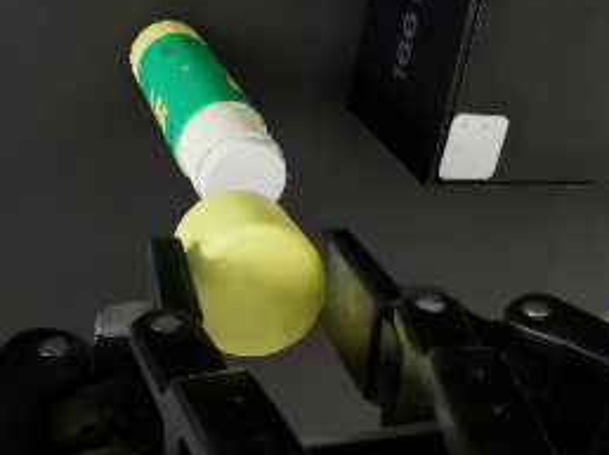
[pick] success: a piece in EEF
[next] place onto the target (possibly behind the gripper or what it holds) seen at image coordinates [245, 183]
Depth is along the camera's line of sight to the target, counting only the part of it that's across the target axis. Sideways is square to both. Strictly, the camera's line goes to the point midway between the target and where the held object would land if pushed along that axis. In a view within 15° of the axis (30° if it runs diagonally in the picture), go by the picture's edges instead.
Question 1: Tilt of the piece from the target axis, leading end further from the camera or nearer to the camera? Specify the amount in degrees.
16.2° further
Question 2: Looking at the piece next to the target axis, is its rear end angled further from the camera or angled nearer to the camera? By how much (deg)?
16.2° nearer
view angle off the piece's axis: 21.2°
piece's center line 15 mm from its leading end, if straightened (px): (252, 285)
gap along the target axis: 32 mm
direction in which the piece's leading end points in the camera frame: [-0.03, -0.23, 0.97]
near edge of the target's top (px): (227, 149)
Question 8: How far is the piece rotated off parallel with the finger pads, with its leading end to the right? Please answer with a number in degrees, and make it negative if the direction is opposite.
0.3
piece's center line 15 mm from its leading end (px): (246, 271)
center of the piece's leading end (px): (234, 250)
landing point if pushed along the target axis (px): (203, 187)
